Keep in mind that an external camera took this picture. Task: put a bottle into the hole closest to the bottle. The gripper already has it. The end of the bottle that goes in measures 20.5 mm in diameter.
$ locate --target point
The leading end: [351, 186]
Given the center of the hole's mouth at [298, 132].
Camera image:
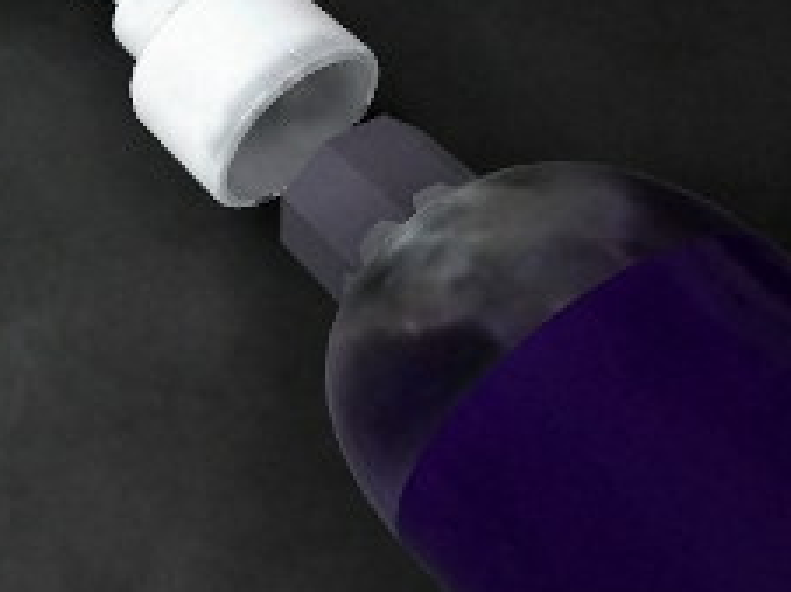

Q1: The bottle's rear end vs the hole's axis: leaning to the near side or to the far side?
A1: Near side
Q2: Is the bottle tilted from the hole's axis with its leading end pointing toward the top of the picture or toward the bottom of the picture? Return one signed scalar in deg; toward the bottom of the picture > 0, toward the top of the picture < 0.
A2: 0
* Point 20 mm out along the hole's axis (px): [411, 236]
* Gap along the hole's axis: 10 mm
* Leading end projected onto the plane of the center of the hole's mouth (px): [299, 139]
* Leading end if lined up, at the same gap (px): [350, 180]
